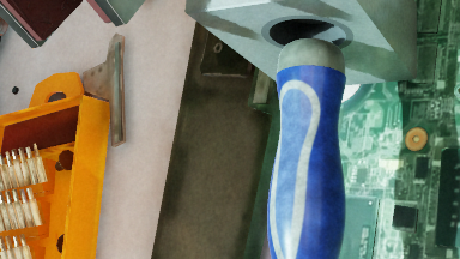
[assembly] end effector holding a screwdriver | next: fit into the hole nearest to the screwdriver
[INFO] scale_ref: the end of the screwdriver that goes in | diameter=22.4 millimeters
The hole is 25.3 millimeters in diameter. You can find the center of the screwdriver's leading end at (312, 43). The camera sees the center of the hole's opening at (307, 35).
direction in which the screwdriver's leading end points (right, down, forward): [0.02, -0.95, 0.30]
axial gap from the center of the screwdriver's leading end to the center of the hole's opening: 0.9 mm
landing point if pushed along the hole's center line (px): (312, 41)
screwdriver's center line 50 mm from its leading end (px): (307, 191)
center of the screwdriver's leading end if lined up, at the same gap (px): (307, 37)
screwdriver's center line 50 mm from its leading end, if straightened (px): (304, 191)
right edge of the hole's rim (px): (346, 37)
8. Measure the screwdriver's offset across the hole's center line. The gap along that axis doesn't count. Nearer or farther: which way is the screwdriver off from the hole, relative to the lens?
Farther
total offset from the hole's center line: 5.1 mm
